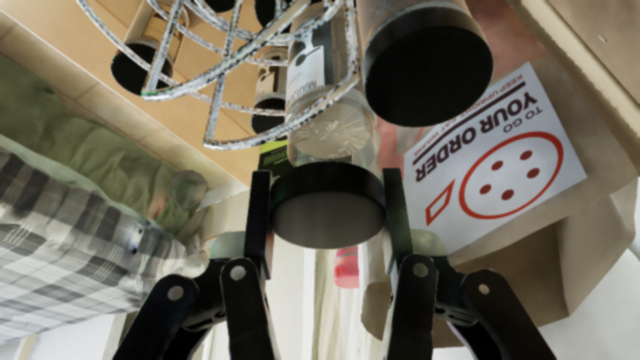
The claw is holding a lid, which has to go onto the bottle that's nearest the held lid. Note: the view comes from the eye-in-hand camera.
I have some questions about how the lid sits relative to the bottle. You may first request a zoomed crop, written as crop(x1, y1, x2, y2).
crop(230, 70, 420, 260)
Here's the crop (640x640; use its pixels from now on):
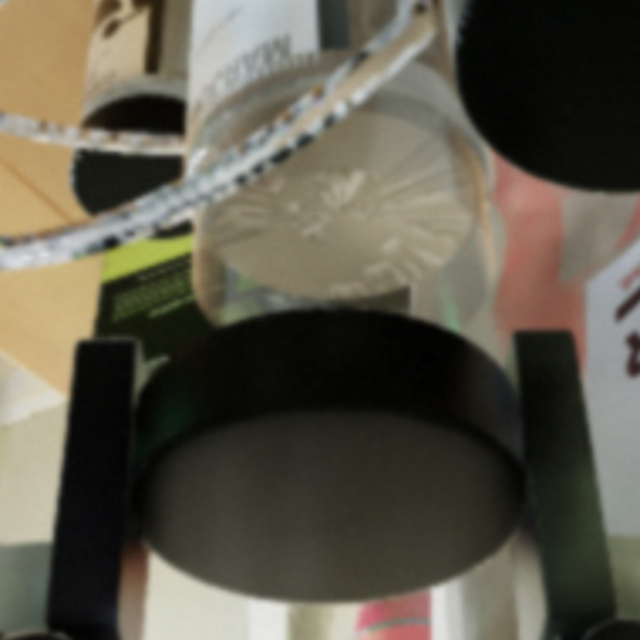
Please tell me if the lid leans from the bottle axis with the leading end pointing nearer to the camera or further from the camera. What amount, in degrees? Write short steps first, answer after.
Leading end at (326, 426)
10 mm back along its center line: (328, 500)
If it were straight, that would be at (328, 500)
The difference has a component of 0.4 px nearer to the camera
At about 4.49 px/mm, that's 0.4 / 4.49 = 0.1 mm
Its tail end leans asin(0.1 / 10) = 1° that way, so its leading end points further from the camera
Answer: further, 1°
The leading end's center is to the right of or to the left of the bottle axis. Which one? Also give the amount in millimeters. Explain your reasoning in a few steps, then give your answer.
Leading end at (326, 426), bottle at (340, 213)
Gap along the axis ≈ 36.7 mm
Pushed straight on, it lands at (319, 199)
Its miss has a component of 19.8 px to the left
Scale that way ≈ 7.38 px/mm
Offset = 19.8 / 7.38 = 2.7 mm
Answer: left, 2.7 mm
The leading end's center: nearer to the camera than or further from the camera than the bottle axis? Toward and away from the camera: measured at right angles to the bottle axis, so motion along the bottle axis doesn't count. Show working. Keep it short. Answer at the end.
Leading end at (326, 426), bottle at (340, 213)
Gap along the axis ≈ 36.7 mm
Pushed straight on, it lands at (319, 199)
Its miss has a component of 15.0 px nearer to the camera
Scale that way ≈ 5.1 px/mm
Offset = 15.0 / 5.1 = 2.9 mm
Answer: nearer
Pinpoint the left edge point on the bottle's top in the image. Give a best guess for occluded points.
(204, 218)
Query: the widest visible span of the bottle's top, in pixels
271 px
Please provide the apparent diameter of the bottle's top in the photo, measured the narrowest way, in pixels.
186 px
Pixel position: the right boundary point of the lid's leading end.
(519, 420)
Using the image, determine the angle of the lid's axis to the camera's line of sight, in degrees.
56°
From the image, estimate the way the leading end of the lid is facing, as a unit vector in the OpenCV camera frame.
[-0.01, -0.80, 0.60]
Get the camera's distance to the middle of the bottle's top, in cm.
17.8 cm
